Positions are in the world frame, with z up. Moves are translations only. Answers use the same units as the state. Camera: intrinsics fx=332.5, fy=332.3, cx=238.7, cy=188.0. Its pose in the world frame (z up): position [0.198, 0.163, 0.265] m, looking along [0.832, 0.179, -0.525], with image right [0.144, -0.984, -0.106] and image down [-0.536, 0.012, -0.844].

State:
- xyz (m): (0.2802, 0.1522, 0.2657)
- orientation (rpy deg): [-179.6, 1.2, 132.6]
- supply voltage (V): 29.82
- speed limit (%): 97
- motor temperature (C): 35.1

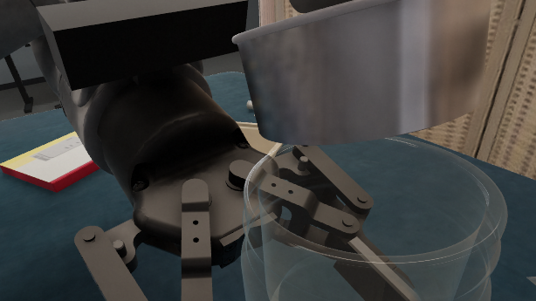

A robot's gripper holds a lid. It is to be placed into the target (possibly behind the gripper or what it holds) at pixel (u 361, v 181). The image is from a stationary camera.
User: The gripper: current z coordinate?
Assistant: 0.2657
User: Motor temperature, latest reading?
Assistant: 35.1 C
